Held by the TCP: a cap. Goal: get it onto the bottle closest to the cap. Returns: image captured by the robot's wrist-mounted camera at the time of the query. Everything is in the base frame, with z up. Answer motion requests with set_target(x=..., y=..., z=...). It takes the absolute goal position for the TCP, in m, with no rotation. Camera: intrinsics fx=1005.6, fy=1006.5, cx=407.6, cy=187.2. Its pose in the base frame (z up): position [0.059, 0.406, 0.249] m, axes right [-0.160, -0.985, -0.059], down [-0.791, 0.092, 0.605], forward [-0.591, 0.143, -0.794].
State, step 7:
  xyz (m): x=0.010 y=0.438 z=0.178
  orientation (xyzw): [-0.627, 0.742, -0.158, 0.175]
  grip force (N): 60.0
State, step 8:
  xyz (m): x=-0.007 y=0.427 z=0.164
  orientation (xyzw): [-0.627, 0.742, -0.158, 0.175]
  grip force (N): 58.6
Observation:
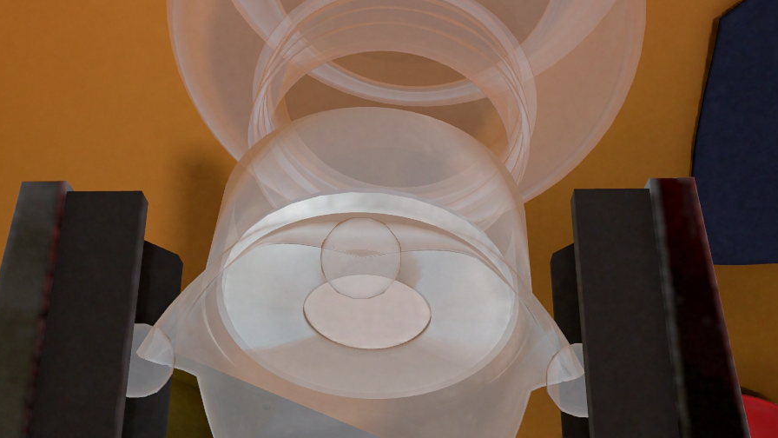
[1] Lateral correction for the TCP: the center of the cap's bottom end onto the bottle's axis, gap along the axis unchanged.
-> set_target(x=-0.003, y=0.426, z=0.164)

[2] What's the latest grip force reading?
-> 58.6 N
